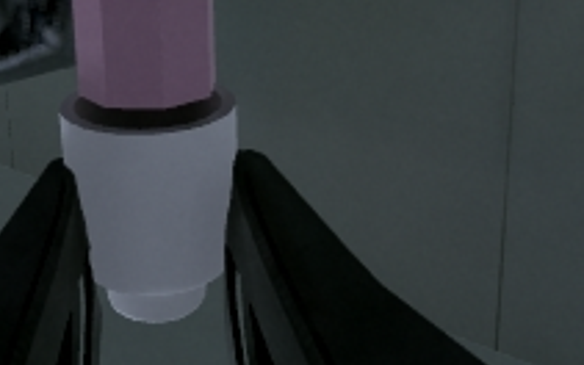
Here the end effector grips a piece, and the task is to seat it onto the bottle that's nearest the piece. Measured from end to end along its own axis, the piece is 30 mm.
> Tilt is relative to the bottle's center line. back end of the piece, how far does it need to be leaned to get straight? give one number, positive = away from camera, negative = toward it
-2°
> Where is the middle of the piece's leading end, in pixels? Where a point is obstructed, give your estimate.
(147, 101)
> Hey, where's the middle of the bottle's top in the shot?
(148, 89)
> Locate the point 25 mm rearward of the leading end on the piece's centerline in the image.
(155, 267)
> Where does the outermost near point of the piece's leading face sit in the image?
(148, 134)
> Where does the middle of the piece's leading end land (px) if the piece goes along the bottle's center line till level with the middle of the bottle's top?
(146, 89)
